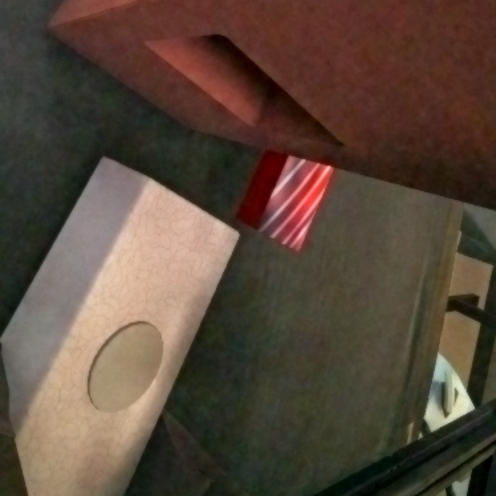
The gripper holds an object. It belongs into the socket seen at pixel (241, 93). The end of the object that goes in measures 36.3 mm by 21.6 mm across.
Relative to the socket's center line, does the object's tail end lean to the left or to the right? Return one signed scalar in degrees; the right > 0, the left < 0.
0
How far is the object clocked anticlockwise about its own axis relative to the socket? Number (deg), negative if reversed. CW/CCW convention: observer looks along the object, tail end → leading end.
-4
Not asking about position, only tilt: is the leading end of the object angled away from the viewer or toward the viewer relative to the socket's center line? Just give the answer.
away
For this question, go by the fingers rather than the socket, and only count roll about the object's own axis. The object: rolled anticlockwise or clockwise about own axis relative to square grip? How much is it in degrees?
5° clockwise
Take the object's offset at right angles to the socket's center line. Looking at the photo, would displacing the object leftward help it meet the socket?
No
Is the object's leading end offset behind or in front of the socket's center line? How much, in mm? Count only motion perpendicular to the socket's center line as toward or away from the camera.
23.1 mm behind
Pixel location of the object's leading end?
(172, 194)
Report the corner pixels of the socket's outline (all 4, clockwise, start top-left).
(141, 41), (222, 33), (346, 147), (251, 127)
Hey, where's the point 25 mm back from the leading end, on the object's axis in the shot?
(125, 286)
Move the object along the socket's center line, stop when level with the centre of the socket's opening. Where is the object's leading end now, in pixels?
(214, 110)
